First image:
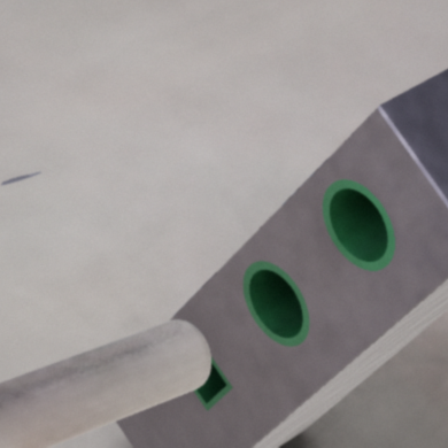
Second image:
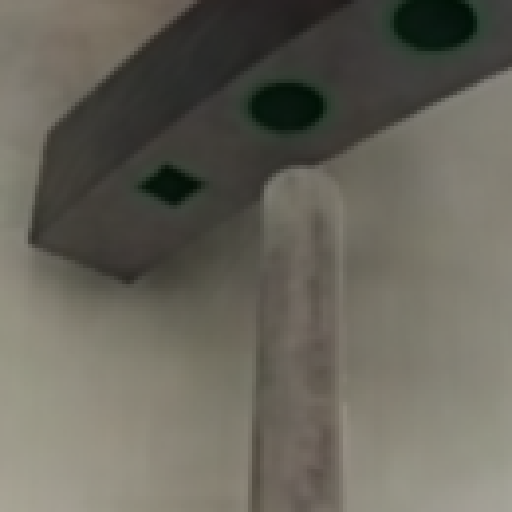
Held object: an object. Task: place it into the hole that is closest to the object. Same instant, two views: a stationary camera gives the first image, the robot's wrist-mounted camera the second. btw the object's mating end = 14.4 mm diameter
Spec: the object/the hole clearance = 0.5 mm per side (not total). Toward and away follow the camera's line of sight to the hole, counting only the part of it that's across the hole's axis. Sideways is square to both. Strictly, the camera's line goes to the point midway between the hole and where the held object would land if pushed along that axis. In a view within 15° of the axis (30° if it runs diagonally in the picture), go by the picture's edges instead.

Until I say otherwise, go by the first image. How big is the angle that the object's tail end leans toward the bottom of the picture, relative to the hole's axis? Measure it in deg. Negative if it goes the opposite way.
-8

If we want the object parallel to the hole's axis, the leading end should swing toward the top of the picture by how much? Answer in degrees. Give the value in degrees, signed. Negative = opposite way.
8

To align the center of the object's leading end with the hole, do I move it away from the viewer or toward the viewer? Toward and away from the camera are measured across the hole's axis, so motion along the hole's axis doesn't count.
Away

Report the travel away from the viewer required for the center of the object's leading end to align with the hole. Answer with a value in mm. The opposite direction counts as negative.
4.0

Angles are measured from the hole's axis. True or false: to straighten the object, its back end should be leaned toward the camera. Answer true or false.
false

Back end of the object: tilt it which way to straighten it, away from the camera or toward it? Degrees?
Away from the camera, 5°

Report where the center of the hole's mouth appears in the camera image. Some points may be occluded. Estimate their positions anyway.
[275, 303]

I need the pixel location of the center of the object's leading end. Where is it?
[192, 351]

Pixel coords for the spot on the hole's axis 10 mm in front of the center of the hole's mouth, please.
[241, 324]

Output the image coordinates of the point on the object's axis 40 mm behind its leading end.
[32, 412]

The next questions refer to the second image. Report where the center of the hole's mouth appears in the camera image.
[287, 107]

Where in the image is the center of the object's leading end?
[301, 188]

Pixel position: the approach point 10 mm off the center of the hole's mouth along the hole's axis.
[286, 139]

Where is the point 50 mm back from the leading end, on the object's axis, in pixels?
[298, 389]

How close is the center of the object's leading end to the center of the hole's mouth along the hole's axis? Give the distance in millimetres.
25.9 mm

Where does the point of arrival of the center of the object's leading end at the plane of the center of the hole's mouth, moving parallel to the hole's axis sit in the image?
[302, 99]

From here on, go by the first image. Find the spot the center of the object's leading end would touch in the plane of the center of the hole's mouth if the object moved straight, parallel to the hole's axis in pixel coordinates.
[285, 297]
